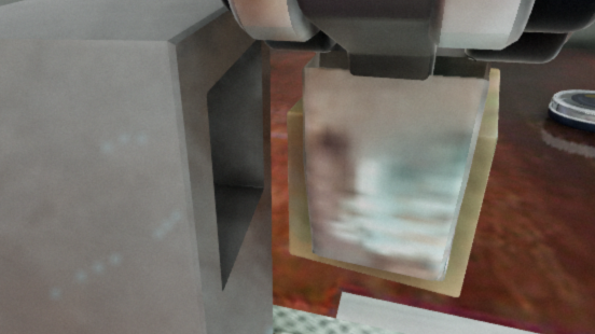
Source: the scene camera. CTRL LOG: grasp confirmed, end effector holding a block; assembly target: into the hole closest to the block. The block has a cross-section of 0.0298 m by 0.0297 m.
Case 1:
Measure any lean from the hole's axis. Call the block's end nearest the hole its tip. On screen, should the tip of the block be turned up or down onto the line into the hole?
down
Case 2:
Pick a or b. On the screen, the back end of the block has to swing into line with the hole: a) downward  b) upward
b
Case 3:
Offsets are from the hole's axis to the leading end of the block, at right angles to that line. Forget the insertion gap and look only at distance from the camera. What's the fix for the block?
Move it toward the camera.
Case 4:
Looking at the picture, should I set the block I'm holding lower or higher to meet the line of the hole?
lower
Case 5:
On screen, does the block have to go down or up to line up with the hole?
Down
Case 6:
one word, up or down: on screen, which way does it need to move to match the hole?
down
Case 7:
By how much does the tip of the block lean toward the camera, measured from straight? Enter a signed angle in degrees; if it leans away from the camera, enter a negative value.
-11°
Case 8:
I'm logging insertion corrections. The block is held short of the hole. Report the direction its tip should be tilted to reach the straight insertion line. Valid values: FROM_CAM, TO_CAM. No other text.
TO_CAM
